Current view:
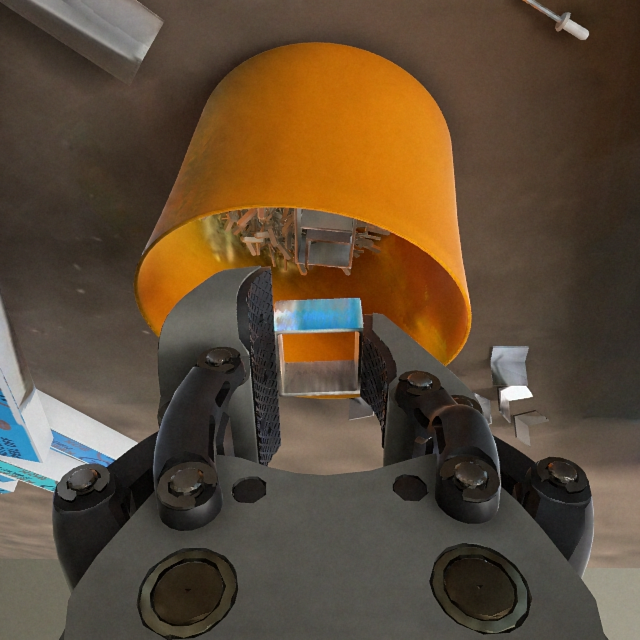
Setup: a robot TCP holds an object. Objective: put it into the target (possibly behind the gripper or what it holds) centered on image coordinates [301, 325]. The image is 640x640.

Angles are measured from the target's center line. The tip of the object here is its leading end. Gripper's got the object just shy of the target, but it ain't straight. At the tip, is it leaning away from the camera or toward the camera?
Away

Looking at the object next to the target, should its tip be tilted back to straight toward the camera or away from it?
Its tip should be tilted back toward the camera.

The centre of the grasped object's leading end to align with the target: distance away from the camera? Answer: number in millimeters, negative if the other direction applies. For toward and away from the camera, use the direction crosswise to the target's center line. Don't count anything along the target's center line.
22
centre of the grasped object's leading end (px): (318, 333)
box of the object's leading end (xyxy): [274, 298, 360, 365]
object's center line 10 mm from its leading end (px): (319, 355)
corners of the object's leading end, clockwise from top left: (274, 300), (360, 298), (358, 363), (280, 365)
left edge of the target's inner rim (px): (139, 305)
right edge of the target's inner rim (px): (461, 345)
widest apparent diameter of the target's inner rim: 333 px
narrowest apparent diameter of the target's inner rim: 185 px
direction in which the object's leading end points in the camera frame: [-0.02, -0.63, 0.78]
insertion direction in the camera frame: [0.09, -0.83, 0.56]
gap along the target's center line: 17 mm
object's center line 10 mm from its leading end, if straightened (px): (315, 361)
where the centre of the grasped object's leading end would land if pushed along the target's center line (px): (323, 290)
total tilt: 18 deg
